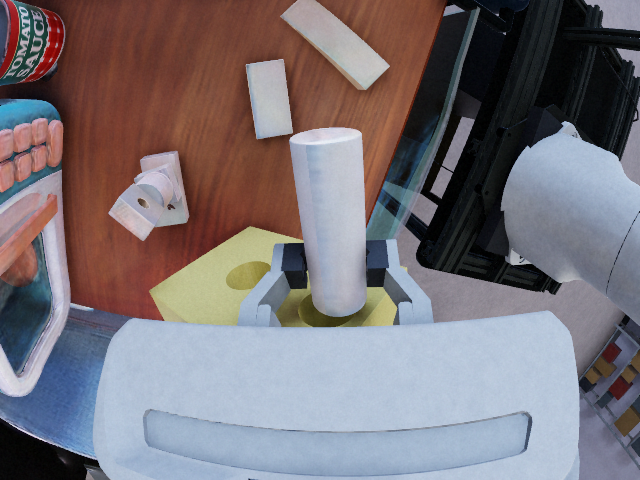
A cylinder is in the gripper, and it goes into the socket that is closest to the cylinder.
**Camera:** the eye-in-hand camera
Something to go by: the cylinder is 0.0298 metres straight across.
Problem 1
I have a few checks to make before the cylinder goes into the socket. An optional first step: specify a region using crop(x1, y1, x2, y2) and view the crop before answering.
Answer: crop(190, 30, 510, 350)
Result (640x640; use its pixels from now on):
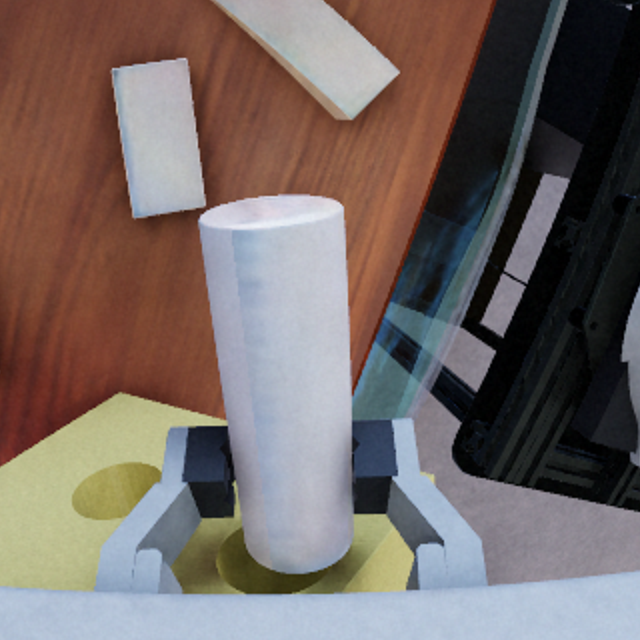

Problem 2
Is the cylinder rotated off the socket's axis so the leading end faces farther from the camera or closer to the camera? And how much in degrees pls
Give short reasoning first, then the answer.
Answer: Leading end at (299, 535)
50 mm back along its center line: (285, 374)
If it were straight, that would be at (278, 371)
The difference has a component of 3.9 px closer to the camera
At about 1.85 px/mm, that's 3.9 / 1.85 = 2.1 mm
Its back end leans asin(2.1 / 50) = 2° that way, so its leading end points farther from the camera
Answer: farther, 2°

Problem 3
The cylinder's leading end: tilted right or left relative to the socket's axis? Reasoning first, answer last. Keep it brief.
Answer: Leading end at (299, 535)
50 mm back along its center line: (285, 374)
If it were straight, that would be at (278, 371)
The difference has a component of 6.9 px right
At about 4.33 px/mm, that's 6.9 / 4.33 = 1.6 mm
Its back end leans asin(1.6 / 50) = 2° that way, so its leading end points left
Answer: left

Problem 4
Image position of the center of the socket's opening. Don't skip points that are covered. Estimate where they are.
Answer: (275, 553)

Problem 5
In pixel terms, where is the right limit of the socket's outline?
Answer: (335, 545)

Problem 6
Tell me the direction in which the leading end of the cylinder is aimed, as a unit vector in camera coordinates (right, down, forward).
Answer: [0.10, 0.85, 0.52]

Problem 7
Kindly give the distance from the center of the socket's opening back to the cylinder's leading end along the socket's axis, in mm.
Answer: 6.3 mm

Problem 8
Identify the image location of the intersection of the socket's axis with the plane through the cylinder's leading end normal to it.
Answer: (273, 536)

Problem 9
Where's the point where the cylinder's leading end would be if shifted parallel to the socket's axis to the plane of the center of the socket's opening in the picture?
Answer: (301, 552)
